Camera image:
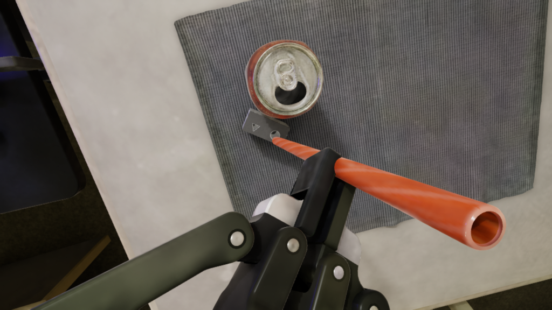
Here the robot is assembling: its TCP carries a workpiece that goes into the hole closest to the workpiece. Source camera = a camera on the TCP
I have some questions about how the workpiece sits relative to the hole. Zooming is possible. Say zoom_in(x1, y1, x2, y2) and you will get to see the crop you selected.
zoom_in(230, 70, 330, 170)
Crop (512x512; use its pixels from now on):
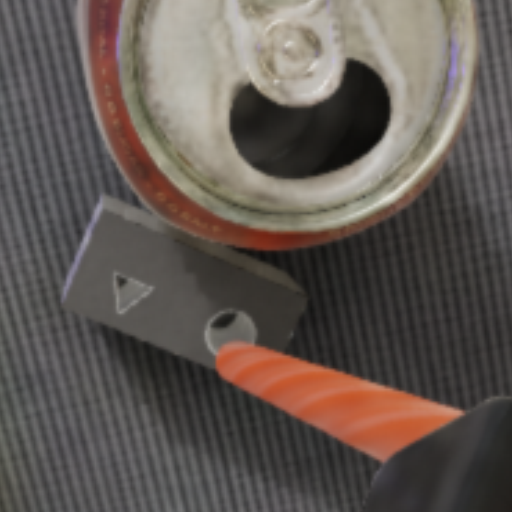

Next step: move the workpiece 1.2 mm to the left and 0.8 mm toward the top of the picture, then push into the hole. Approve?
Not yet. That move goes the wrong way. Swing the workpiece's back end 4° to the left and 8° toward the bottom of the picture, pivoting on its leading end. Move the workpiece 1.2 mm to the right and 0.8 mm toward the top of the picture. Then guide it straight in.
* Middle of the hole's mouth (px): [230, 334]
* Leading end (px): [236, 361]
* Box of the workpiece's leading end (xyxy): [215, 340, 257, 382]
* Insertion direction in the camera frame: [-0.09, -0.26, 0.96]
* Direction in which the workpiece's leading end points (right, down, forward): [-0.16, -0.12, 0.98]
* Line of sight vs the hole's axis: 12°

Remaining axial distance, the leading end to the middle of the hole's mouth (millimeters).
Can't tell exactly from nearly end-on: about 0 to 30 mm. A look from the side would settle it.
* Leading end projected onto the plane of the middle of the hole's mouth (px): [225, 338]
